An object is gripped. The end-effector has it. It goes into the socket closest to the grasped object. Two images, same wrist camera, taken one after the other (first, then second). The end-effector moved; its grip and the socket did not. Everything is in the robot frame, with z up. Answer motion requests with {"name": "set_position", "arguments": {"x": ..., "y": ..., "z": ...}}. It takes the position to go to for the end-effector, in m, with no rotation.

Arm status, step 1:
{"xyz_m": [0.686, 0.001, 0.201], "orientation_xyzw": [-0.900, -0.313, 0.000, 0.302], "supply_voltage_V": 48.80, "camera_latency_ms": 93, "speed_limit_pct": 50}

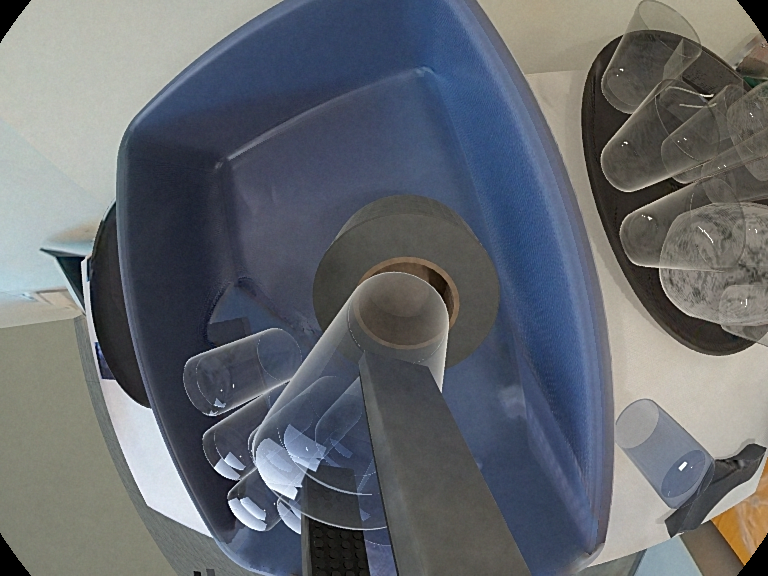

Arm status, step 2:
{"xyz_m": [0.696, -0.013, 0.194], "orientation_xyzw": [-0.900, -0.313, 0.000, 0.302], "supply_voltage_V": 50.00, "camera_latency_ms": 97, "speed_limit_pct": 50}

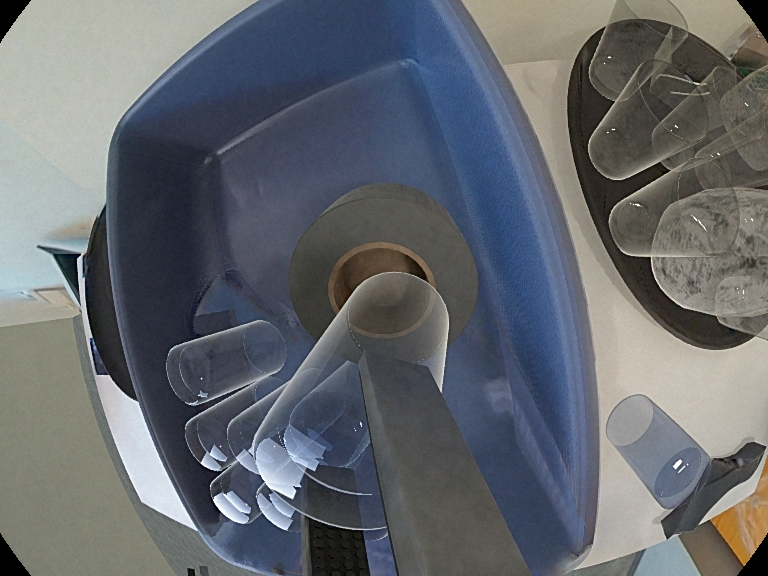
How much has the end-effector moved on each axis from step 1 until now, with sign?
[0.010, -0.014, -0.007]
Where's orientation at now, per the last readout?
[-0.900, -0.313, 0.000, 0.302]
